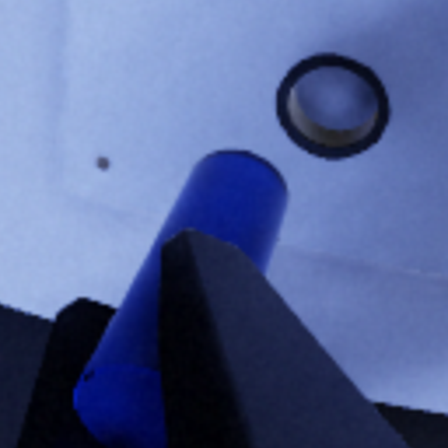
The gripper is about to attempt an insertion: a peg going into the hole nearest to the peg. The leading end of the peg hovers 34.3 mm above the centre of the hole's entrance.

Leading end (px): [238, 191]
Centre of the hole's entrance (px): [332, 108]
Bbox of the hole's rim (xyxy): [288, 66, 377, 148]
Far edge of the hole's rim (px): [318, 145]
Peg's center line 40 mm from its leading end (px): [165, 362]
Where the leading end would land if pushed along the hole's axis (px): [279, 101]
